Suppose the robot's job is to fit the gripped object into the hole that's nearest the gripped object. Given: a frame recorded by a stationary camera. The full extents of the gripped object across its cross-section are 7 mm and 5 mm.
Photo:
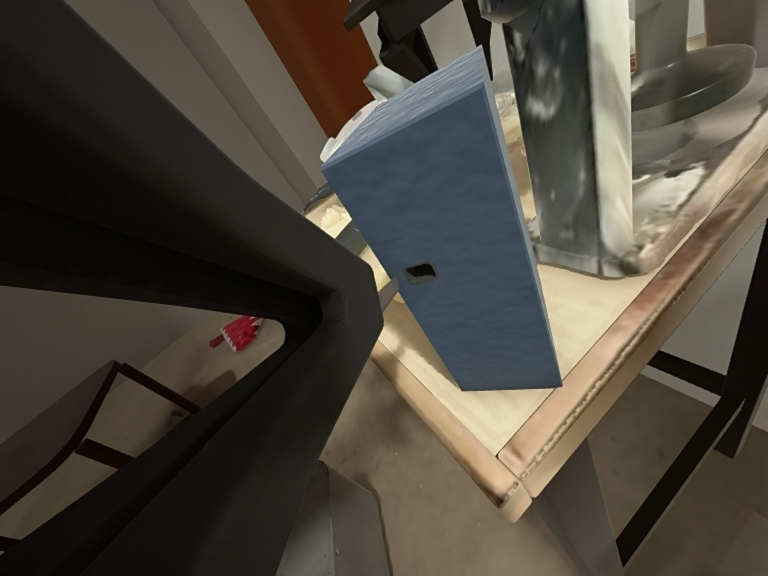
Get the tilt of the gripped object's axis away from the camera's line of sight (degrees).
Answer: 37°
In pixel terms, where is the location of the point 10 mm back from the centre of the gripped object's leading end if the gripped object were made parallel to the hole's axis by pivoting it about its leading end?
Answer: (390, 300)
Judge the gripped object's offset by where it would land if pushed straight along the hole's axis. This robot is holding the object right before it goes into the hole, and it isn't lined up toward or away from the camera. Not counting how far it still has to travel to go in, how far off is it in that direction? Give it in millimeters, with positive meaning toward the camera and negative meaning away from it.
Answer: -1.9 mm
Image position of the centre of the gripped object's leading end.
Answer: (397, 275)
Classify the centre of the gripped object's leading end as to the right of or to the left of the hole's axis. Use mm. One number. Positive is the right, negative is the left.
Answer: -6.2
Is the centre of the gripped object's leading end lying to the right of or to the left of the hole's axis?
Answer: Left
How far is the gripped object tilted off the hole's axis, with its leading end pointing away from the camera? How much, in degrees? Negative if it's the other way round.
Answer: 8
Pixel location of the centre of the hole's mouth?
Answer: (420, 273)
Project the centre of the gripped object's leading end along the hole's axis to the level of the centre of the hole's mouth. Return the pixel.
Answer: (398, 273)
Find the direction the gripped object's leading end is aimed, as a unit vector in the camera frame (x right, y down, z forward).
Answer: [0.38, -0.53, 0.76]
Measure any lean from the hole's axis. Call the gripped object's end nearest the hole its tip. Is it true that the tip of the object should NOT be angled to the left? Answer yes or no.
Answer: no
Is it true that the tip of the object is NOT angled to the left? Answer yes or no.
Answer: yes
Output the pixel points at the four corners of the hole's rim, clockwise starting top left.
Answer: (403, 269), (429, 262), (438, 278), (412, 284)
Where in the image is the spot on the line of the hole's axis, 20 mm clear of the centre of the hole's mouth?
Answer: (409, 329)
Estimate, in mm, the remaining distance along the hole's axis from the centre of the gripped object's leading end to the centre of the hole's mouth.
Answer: 0.9 mm
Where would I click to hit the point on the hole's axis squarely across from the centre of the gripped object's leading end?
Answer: (420, 275)
